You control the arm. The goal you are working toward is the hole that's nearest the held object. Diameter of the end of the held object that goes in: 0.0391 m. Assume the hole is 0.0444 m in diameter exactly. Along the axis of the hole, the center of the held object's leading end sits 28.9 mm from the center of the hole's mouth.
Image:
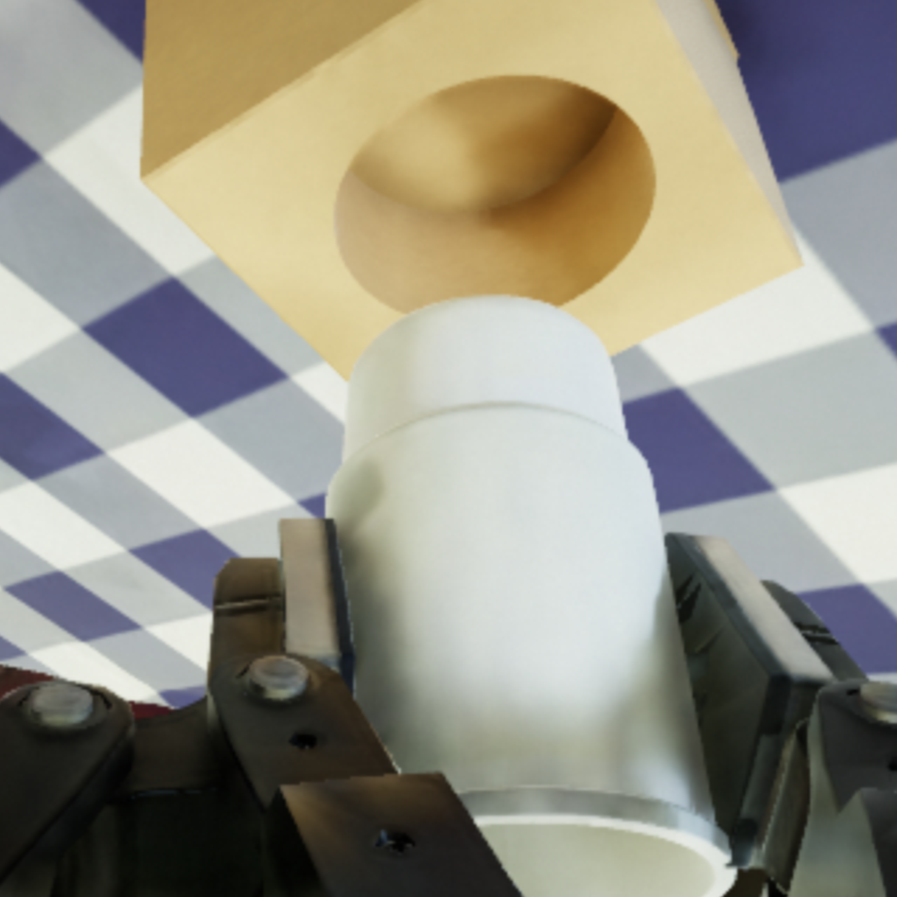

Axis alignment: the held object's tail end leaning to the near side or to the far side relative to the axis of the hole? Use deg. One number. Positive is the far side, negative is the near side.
5
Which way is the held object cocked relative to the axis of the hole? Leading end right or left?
right
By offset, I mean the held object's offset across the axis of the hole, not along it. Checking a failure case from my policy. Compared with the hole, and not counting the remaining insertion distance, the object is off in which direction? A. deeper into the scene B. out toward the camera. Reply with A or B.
B
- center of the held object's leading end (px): [476, 363]
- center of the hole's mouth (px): [492, 212]
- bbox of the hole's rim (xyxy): [334, 75, 655, 326]
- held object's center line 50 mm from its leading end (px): [501, 722]
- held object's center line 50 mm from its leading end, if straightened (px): [526, 704]
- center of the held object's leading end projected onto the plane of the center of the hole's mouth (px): [454, 209]
